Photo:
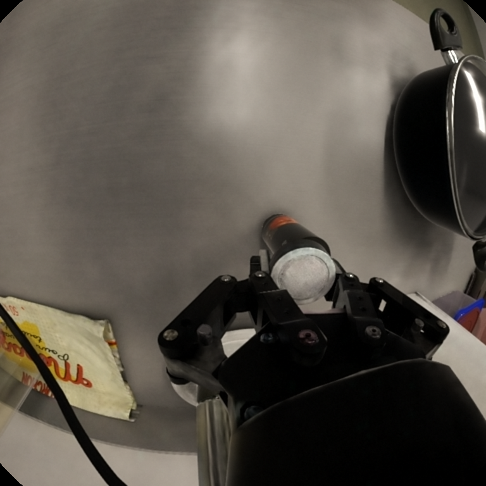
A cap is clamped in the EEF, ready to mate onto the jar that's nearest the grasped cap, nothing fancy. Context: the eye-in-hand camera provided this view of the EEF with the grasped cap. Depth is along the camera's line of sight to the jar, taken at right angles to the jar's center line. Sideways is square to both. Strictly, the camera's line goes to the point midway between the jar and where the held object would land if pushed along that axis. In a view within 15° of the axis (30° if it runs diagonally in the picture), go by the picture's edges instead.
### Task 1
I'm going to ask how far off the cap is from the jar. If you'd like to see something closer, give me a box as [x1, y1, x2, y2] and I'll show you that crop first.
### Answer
[170, 180, 350, 360]
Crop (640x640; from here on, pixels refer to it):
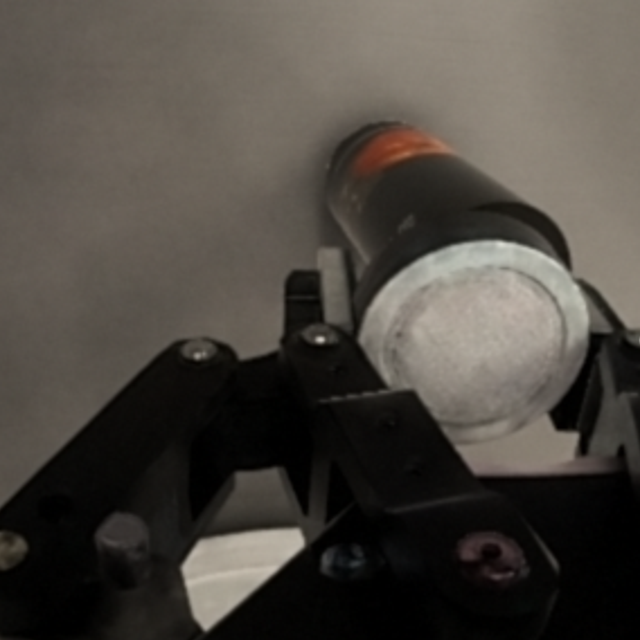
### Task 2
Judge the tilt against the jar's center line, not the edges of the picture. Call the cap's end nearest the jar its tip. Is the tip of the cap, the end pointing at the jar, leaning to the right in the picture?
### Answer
Yes
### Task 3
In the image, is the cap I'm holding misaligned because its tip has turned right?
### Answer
Yes
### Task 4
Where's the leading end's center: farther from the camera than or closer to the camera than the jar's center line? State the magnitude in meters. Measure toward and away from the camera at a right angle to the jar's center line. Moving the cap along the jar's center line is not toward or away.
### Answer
Closer, 0.0199 m
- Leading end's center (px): (461, 314)
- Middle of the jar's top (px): (493, 287)
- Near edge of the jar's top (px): (439, 228)
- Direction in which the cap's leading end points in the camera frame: [0.03, -0.40, 0.92]
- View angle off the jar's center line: 33°
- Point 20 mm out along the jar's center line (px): (530, 325)
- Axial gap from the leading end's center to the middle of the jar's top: 0.0294 m
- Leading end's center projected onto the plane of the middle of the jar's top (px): (412, 256)
